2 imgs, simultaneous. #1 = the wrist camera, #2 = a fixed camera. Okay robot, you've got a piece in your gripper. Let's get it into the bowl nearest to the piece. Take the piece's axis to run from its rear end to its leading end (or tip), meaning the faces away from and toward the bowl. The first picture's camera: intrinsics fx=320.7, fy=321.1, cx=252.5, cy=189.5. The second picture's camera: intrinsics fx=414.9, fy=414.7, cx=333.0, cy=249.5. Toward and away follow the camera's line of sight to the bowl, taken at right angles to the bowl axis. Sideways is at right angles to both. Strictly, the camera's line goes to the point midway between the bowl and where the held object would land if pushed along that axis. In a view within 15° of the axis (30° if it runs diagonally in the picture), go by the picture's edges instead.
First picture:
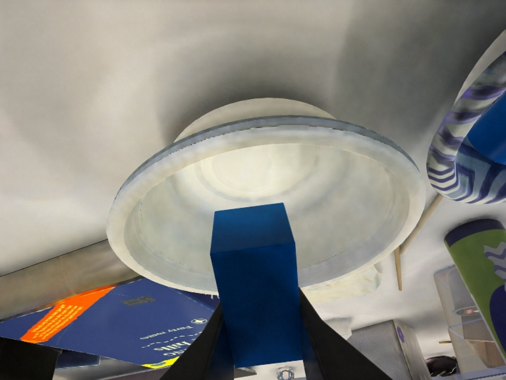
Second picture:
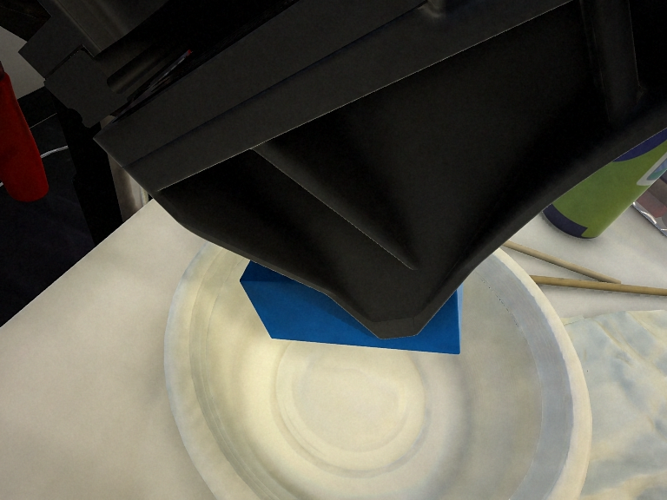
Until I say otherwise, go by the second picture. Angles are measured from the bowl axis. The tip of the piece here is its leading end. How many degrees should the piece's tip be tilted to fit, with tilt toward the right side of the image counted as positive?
-25°
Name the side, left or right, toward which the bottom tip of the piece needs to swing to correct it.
left
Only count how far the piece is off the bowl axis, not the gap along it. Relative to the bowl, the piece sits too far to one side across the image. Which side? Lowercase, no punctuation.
left
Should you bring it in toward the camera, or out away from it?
Out away from it
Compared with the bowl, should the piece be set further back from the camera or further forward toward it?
Further back
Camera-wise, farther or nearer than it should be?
Nearer
